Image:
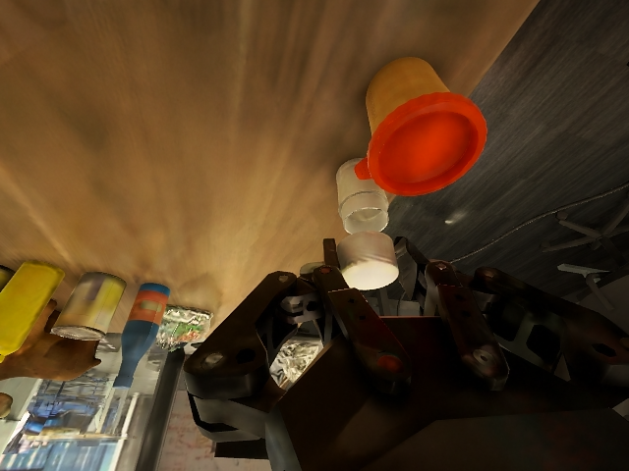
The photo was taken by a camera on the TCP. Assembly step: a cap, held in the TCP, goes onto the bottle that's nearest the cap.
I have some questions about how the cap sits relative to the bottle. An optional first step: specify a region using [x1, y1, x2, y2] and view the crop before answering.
[290, 170, 420, 300]
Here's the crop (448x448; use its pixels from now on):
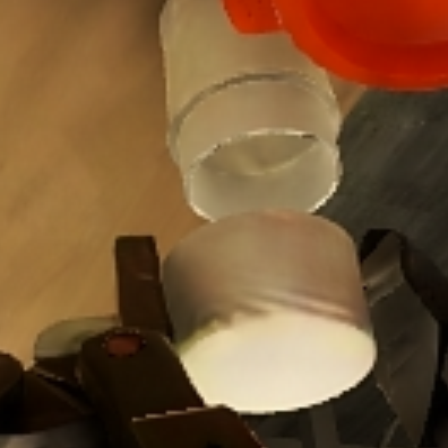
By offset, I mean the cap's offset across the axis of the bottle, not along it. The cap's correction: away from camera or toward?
Away from the camera.
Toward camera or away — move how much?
5 mm away from the camera.
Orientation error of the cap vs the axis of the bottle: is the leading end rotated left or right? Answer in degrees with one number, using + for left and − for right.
0
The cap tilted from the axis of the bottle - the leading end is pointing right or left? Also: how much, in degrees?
0°
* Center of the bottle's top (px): [262, 182]
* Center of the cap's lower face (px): [257, 267]
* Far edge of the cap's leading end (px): [266, 316]
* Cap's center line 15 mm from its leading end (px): [269, 344]
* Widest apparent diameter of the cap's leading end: 195 px
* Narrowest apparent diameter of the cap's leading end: 107 px
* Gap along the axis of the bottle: 22 mm
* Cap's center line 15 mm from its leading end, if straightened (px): [269, 344]
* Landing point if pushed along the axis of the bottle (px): [241, 169]
